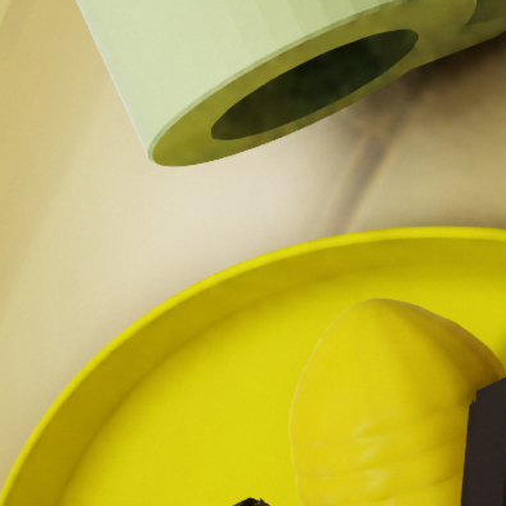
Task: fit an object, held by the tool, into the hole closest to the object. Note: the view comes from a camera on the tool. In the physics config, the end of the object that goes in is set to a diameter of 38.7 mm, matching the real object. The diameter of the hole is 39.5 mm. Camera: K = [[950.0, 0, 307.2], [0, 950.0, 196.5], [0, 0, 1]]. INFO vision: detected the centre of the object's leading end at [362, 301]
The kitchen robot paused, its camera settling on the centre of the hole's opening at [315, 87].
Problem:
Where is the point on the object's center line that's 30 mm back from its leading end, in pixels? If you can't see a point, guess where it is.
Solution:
[423, 483]
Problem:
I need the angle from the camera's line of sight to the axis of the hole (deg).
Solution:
78°
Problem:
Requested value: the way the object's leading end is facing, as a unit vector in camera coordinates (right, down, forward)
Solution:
[-0.32, -0.95, 0.08]
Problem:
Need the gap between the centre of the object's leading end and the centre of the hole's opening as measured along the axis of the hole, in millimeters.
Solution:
36.4 mm
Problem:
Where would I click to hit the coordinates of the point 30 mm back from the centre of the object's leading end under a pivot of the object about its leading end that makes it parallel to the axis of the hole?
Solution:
[445, 476]
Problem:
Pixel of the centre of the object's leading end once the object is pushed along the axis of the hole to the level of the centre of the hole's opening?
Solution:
[266, 100]
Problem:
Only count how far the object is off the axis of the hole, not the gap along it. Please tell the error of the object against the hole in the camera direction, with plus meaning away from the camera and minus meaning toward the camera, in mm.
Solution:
-7.9 mm
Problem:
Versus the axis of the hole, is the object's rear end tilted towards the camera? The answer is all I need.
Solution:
No
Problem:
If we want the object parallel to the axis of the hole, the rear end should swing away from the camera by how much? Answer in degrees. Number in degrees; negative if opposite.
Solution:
-2
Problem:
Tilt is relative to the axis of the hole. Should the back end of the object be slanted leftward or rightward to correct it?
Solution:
It should be slanted rightward.
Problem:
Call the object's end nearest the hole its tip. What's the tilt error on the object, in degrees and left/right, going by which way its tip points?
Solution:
7° right
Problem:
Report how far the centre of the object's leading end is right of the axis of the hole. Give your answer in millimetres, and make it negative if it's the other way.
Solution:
-8.3
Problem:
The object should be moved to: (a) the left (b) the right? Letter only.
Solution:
b
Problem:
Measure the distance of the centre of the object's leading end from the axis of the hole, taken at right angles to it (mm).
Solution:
11.5 mm
